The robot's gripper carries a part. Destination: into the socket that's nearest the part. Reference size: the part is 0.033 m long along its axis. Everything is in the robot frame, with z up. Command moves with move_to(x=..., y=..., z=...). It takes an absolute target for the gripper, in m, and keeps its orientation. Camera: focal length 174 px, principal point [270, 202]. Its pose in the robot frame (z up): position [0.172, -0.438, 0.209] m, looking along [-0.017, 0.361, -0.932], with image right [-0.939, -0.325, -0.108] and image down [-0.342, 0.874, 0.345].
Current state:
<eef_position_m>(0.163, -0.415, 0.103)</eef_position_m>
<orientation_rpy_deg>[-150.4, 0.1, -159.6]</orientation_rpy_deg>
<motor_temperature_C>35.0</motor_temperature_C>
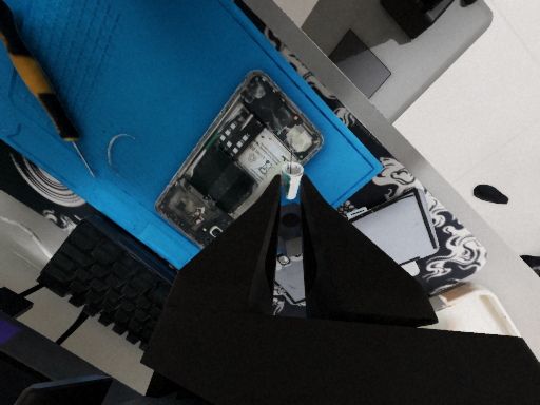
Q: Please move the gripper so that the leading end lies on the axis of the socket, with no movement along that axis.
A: move_to(x=0.162, y=-0.412, z=0.108)
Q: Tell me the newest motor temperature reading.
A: 35.0 C
